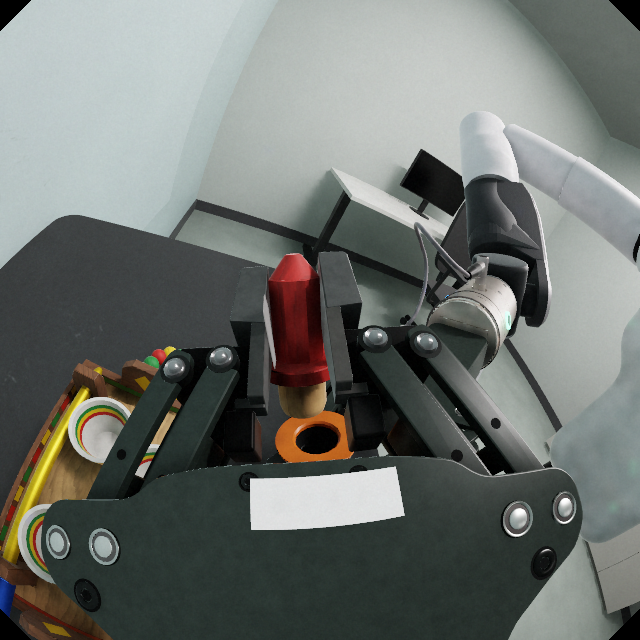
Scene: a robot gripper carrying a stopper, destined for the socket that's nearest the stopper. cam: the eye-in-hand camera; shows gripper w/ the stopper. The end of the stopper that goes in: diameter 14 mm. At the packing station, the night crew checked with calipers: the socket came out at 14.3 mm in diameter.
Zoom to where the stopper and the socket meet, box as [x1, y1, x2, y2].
[140, 200, 420, 480]
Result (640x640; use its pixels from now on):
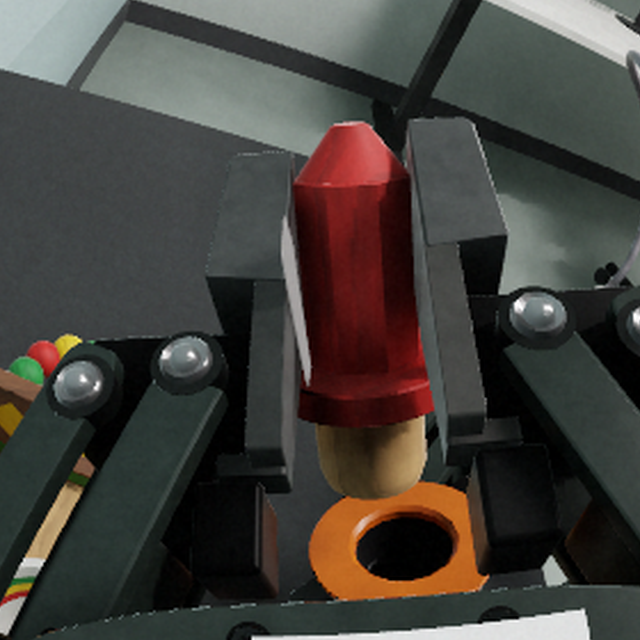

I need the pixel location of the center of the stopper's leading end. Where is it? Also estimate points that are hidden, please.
[374, 474]

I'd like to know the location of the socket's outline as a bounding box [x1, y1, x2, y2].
[352, 507, 454, 578]

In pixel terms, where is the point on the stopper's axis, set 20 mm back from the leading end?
[363, 336]

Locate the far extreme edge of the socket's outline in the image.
[399, 507]

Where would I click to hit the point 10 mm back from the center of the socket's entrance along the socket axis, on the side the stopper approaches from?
[399, 490]

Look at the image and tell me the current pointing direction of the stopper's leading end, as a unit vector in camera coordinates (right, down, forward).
[0.04, 0.95, 0.29]

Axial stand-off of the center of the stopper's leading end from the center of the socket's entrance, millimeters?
13.3 mm

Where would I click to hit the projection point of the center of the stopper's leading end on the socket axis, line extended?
[397, 472]

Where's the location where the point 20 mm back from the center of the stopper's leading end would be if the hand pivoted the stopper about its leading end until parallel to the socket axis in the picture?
[359, 343]

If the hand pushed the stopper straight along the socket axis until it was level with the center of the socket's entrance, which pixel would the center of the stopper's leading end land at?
[382, 543]

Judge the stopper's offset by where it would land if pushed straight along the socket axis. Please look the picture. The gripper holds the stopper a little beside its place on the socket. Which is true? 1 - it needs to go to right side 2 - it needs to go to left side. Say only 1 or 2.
1

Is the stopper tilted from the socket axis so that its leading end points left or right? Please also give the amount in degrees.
1° left

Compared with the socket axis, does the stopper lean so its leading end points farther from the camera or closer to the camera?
Closer

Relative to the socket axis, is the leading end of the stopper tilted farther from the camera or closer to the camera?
Closer
